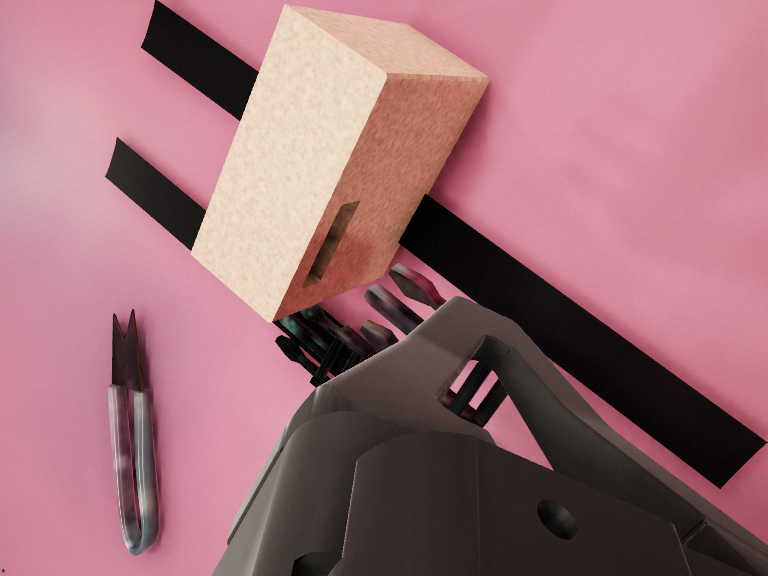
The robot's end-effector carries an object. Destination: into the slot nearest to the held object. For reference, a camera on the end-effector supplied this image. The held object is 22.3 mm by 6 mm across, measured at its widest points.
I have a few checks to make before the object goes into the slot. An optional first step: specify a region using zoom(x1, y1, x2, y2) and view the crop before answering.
zoom(110, 50, 560, 500)
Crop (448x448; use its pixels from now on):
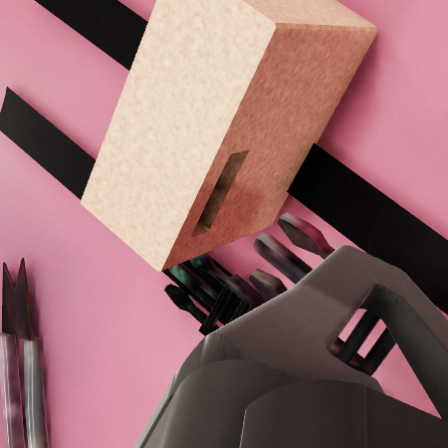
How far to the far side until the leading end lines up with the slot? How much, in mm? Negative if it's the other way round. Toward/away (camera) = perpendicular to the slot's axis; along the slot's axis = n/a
11.2
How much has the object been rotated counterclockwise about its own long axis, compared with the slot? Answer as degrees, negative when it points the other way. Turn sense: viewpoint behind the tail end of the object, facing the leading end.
6.8
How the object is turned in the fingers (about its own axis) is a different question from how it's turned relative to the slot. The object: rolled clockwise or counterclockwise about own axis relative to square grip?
counterclockwise
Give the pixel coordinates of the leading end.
(258, 239)
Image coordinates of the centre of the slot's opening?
(219, 194)
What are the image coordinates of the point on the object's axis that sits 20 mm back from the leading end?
(330, 298)
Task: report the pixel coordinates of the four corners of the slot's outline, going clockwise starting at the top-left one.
(230, 154), (249, 149), (209, 231), (189, 238)
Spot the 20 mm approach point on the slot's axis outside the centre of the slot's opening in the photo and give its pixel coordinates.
(282, 245)
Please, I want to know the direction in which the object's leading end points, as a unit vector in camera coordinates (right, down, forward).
[-0.75, -0.60, 0.28]
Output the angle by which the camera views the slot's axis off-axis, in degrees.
67.2°
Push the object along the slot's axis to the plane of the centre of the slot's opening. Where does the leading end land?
(197, 190)
